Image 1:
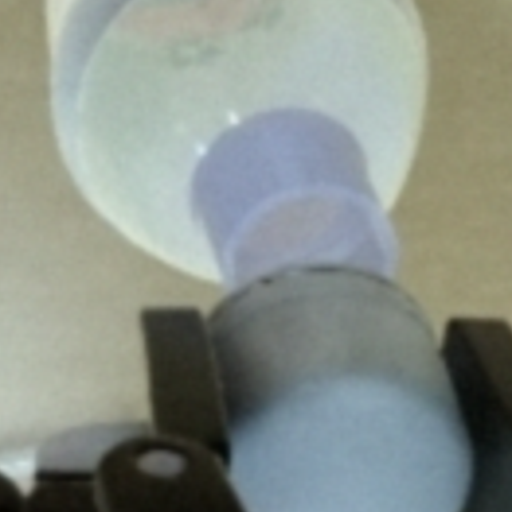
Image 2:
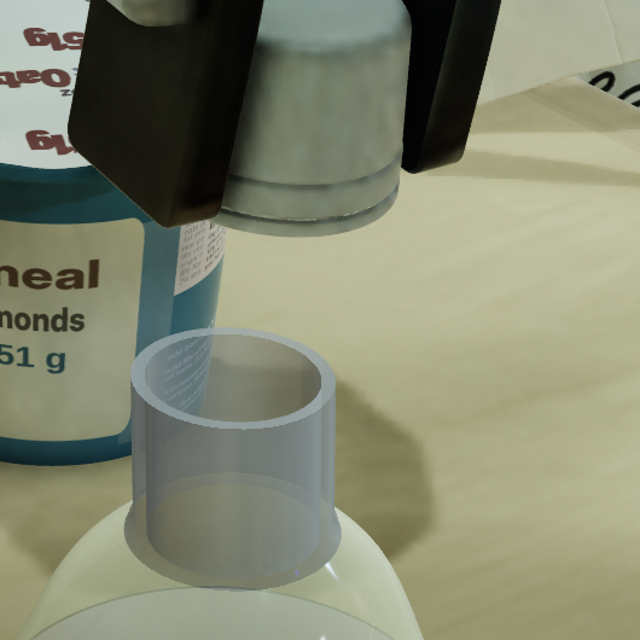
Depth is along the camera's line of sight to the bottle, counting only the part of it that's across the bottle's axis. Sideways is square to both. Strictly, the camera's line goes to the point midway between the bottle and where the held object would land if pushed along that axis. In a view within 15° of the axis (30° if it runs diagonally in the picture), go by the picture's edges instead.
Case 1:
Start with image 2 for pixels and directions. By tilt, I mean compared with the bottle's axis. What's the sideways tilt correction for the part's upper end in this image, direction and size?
Left, 5°
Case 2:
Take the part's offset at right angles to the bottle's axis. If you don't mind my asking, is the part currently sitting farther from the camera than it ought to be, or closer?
farther
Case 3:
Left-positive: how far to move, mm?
3.3 mm
